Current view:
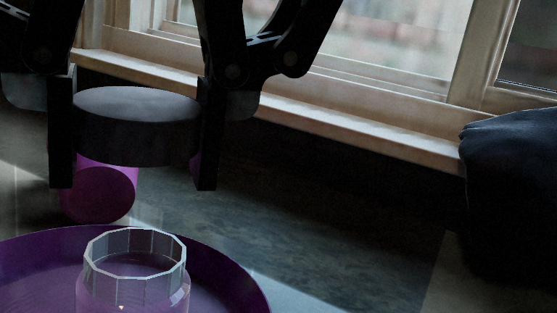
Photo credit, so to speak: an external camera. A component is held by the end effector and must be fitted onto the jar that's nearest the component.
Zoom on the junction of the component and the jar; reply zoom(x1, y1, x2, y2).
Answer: zoom(0, 10, 300, 310)
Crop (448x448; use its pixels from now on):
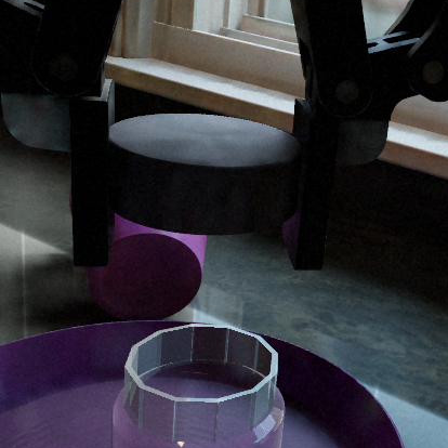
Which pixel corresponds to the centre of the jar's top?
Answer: (204, 359)
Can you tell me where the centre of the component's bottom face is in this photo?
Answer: (204, 199)
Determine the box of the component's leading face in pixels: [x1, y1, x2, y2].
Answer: [104, 169, 297, 235]
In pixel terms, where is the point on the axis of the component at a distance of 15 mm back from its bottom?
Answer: (207, 137)
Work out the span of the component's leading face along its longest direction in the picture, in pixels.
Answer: 193 px
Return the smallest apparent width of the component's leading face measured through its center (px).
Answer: 65 px
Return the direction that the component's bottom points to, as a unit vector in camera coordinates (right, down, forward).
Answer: [-0.15, 0.92, 0.35]
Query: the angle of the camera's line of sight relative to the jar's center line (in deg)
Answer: 58°
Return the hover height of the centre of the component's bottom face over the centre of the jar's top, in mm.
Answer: 42 mm
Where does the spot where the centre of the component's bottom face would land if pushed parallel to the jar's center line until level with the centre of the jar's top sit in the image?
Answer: (195, 354)
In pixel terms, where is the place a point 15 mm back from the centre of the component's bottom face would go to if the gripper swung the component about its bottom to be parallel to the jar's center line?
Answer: (208, 136)
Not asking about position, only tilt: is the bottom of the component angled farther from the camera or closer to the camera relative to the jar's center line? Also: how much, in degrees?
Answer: farther, 1°
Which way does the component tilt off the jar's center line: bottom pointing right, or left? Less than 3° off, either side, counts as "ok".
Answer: ok
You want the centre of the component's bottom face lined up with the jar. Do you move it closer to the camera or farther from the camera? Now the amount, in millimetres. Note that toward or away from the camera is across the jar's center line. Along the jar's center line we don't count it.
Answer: closer, 3 mm
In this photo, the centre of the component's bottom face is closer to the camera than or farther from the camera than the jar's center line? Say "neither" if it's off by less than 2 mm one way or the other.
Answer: farther
